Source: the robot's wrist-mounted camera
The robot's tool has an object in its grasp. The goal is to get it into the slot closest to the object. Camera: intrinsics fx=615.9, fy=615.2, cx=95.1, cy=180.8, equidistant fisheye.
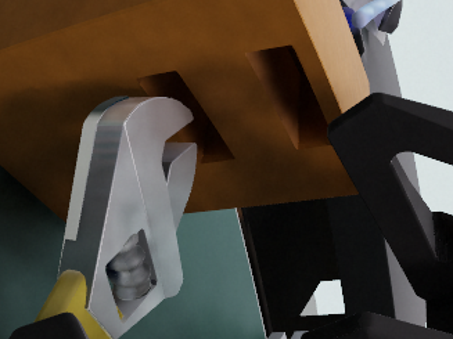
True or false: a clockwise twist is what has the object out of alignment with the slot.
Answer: True
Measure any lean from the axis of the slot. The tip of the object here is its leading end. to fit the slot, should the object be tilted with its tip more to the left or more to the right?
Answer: left
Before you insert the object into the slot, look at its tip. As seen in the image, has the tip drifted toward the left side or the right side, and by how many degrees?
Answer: The right side, 13 degrees
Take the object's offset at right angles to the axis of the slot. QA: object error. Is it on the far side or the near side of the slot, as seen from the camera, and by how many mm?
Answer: Near side, 6.7 mm
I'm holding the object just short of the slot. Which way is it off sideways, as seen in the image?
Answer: Left.
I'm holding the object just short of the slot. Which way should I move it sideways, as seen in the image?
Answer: Right.
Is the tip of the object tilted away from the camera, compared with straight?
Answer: Yes
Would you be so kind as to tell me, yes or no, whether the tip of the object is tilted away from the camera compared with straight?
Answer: Yes
